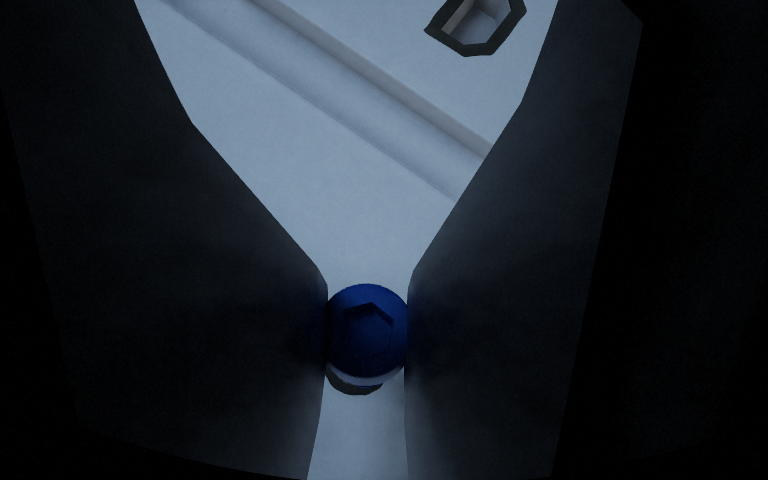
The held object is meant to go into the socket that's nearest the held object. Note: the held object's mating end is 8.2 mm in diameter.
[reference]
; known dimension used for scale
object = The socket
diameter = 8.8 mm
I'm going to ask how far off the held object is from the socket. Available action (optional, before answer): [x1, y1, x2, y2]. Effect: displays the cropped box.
[300, 300, 450, 450]
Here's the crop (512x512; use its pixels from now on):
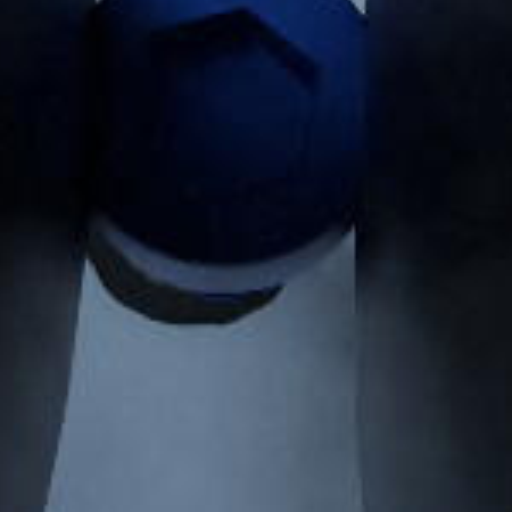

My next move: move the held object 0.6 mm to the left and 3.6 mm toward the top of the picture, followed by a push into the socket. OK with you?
Not yet. Tilt the held object's back end 6 degrees to the right, pivoting on its leading end. Then make that move, and guide it straight in.
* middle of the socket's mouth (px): (189, 210)
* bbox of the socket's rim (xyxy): [109, 131, 268, 290]
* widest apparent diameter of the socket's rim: 161 px
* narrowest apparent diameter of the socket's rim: 156 px
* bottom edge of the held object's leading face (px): (231, 301)
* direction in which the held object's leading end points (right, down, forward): [-0.01, 0.30, 0.95]
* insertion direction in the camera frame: [-0.12, 0.32, 0.94]
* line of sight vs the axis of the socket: 12 degrees

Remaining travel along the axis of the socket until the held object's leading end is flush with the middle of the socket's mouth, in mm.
Hard to tell from nearly end-on: probably 9 to 25 mm. A side view would help.
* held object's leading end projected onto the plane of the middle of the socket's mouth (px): (198, 276)
